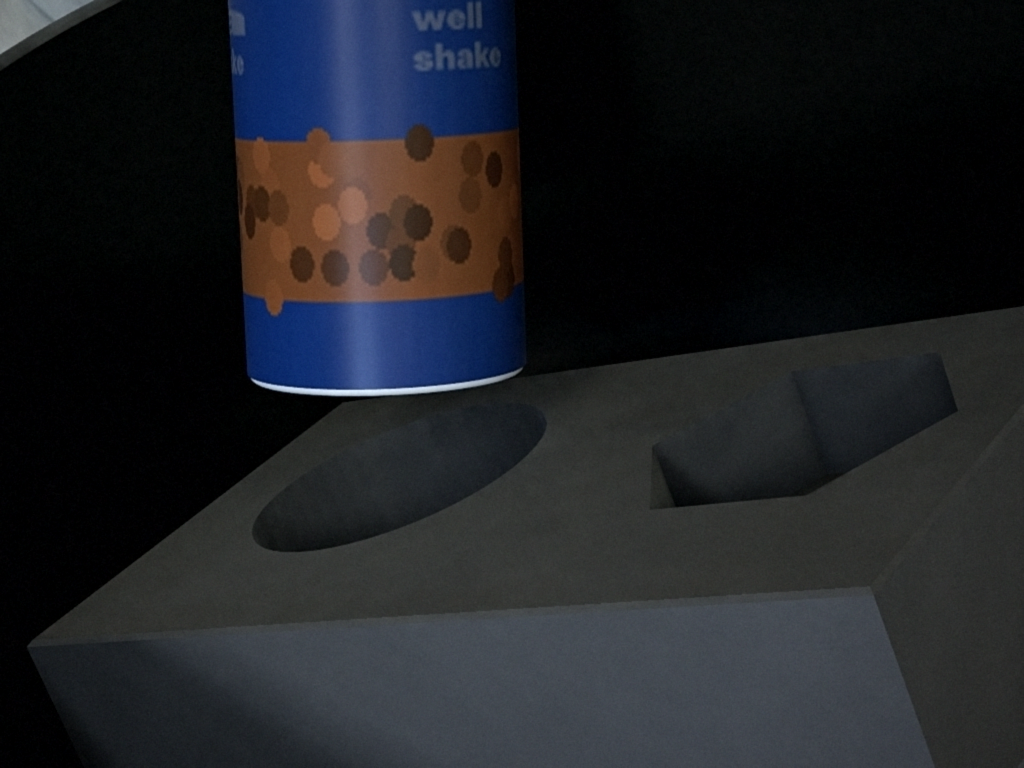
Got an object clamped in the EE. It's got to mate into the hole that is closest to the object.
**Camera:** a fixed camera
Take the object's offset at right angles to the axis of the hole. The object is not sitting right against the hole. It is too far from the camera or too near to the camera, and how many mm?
Too near to the camera, by 1.9 mm.
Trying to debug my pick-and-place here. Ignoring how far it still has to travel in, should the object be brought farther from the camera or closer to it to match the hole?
Farther
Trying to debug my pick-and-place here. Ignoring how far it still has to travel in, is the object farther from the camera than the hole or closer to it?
Closer
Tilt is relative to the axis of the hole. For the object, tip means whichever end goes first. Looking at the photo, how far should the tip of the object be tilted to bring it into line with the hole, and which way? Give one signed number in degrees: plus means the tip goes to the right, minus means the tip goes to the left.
20°
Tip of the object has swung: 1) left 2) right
1
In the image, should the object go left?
Yes
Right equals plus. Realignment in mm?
-3.9 mm
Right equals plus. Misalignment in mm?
3.9 mm
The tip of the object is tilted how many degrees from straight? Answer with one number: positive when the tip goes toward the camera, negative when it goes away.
+5°
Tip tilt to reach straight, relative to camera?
5° away from the camera.
